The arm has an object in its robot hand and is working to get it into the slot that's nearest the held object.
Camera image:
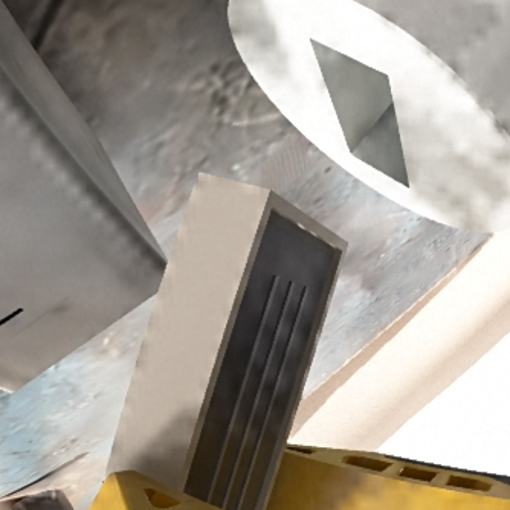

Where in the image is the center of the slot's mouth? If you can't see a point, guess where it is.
(365, 122)
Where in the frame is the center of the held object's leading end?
(283, 212)
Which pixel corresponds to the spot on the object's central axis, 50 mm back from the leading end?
(206, 459)
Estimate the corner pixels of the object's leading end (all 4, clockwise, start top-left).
(199, 171), (270, 189), (348, 242), (292, 227)
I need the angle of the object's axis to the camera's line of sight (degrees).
83 degrees
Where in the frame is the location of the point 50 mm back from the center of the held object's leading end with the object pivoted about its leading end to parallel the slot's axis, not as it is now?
(123, 416)
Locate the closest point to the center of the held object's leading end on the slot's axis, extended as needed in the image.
(291, 216)
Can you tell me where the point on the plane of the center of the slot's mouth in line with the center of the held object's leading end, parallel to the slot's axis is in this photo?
(357, 119)
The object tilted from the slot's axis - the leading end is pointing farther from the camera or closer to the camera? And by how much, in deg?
closer, 1 degree
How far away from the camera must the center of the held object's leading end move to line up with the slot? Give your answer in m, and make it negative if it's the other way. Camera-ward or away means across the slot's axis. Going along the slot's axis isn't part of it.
-0.0019
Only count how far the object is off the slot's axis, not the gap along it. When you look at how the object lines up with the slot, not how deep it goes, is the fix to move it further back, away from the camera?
No
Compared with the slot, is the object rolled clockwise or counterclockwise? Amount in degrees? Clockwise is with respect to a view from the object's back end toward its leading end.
counterclockwise, 3 degrees
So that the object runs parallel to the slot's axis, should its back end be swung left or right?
left
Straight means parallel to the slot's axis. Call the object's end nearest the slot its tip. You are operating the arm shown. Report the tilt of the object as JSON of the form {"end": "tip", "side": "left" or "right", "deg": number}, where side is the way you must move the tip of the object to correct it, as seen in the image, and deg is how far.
{"end": "tip", "side": "right", "deg": 20}
